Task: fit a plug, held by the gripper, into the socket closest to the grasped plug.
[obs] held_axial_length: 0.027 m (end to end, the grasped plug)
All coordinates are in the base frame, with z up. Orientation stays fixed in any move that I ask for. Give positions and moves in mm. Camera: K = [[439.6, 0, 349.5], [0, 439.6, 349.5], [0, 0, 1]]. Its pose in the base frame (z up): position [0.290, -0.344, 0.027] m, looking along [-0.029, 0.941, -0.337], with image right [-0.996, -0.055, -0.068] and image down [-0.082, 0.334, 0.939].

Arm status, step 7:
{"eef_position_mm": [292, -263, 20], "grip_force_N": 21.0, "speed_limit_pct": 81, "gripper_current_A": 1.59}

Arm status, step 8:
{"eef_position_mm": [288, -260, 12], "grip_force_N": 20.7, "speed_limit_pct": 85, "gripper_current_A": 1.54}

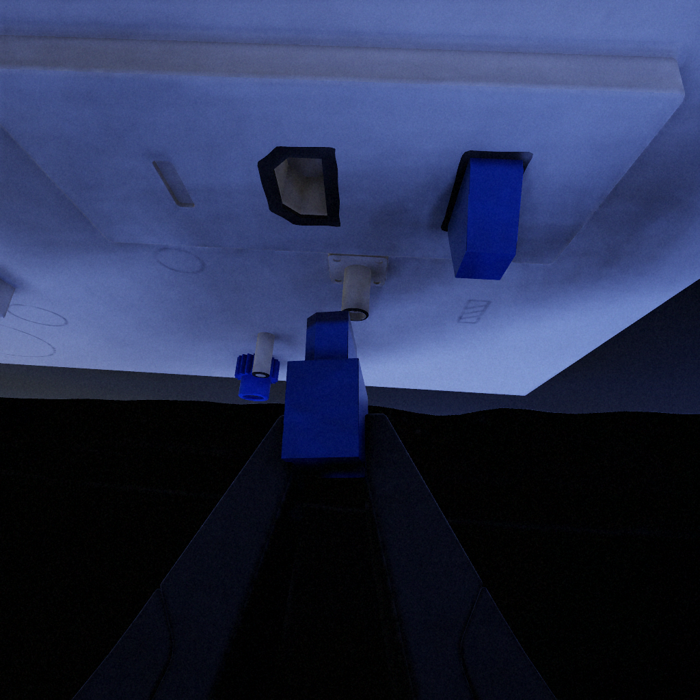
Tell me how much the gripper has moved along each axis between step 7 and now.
[-4, 3, -8]

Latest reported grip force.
20.7 N

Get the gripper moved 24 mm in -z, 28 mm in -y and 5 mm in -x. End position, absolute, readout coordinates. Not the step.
[283, -288, -12]

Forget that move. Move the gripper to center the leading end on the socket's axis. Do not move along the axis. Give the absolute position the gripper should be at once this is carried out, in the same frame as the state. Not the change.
[297, -265, 12]
